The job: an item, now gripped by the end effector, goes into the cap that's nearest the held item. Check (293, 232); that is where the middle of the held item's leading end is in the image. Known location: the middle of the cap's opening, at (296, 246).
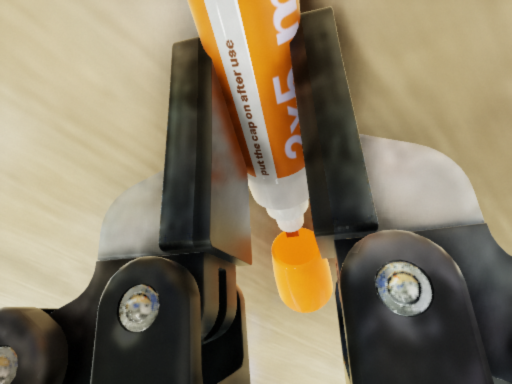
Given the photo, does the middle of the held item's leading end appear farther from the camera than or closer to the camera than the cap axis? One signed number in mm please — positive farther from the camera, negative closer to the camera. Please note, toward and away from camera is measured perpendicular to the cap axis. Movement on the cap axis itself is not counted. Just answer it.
+3
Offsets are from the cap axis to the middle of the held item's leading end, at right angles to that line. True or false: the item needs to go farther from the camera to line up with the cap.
False
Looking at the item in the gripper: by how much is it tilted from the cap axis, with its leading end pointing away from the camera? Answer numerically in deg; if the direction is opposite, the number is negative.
+1
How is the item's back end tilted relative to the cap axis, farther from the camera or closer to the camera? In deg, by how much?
Closer, 1°
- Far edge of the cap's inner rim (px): (292, 229)
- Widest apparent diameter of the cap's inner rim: 44 px
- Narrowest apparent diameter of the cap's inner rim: 35 px
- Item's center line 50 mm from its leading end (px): (257, 63)
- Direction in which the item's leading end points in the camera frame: [0.21, 0.72, 0.66]
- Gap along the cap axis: 3 mm
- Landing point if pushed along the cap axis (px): (294, 238)
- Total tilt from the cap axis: 1°
